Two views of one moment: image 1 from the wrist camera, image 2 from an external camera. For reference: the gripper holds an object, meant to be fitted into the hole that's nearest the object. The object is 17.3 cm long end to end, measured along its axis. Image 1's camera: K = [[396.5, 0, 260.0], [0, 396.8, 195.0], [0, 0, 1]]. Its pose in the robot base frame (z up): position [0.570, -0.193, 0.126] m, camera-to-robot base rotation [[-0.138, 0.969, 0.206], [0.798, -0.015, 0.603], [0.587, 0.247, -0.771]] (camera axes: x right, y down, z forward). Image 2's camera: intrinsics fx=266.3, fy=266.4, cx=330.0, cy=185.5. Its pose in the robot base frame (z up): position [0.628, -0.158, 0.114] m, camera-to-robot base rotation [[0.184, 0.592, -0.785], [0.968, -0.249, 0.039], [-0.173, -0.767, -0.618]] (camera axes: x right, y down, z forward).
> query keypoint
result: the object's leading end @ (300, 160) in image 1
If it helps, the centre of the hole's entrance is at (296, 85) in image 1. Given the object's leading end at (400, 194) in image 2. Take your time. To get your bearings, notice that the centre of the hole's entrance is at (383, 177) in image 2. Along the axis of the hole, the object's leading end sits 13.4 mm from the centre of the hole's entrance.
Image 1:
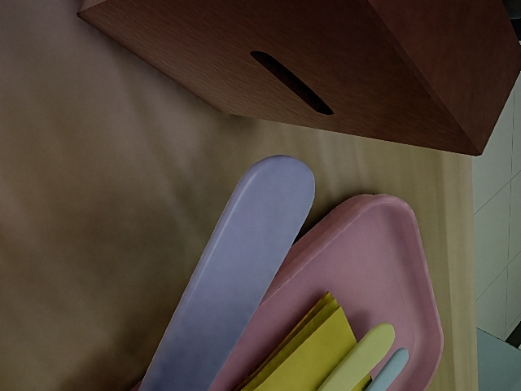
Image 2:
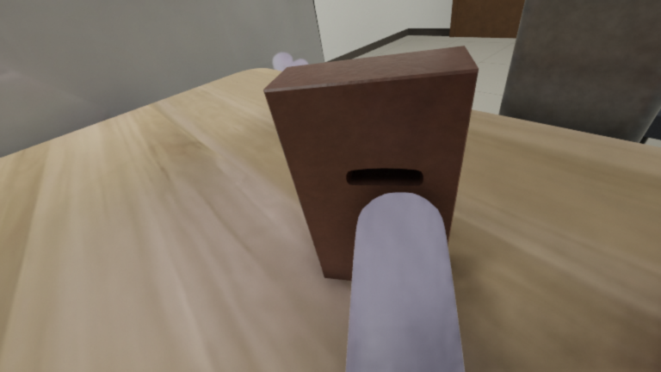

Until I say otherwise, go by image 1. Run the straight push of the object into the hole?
No. Tilt the object's back end 3.0 degrees right and 4.1 degrees to the near side, pivoting on its leading end. Shift the object 7 mm left. Then guide it straight in.
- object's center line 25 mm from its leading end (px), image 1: (239, 269)
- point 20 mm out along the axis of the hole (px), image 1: (252, 174)
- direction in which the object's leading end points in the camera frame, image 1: [0.49, -0.87, -0.02]
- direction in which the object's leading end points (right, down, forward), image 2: [0.19, -0.71, 0.68]
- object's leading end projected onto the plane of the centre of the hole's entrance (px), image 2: (401, 163)
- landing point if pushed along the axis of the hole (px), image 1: (329, 101)
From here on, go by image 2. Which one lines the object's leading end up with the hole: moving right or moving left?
left
